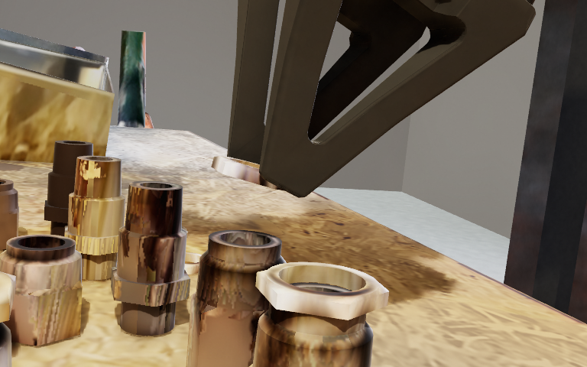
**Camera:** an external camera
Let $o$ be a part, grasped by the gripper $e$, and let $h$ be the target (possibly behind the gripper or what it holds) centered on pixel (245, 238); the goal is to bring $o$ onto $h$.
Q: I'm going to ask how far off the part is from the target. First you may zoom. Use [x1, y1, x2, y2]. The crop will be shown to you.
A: [160, 110, 350, 300]
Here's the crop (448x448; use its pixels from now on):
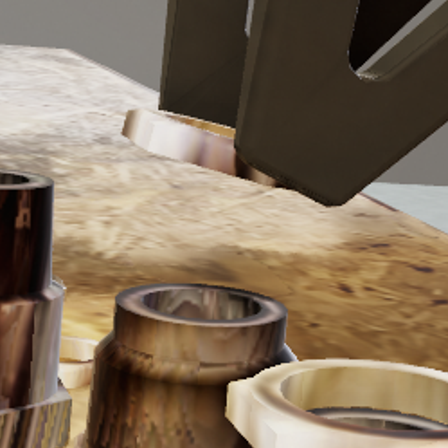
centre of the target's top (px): [201, 303]
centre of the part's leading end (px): [230, 166]
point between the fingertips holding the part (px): [240, 162]
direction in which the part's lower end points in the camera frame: [-0.27, 0.96, 0.07]
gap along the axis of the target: 16.5 mm
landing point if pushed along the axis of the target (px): [219, 296]

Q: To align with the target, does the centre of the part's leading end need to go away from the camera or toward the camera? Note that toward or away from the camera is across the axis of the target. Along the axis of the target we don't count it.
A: toward

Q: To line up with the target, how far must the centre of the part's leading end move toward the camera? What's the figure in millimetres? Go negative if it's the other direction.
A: 4.3

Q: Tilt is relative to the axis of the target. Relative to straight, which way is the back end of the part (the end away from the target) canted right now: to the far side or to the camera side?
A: Far side

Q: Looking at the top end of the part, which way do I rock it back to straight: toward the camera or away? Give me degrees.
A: Toward the camera, 4.1°

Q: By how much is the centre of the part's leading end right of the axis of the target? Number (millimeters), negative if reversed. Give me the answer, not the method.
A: 2.1

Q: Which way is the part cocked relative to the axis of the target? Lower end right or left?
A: left

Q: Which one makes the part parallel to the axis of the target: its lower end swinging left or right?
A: right
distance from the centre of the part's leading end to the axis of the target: 4.7 mm
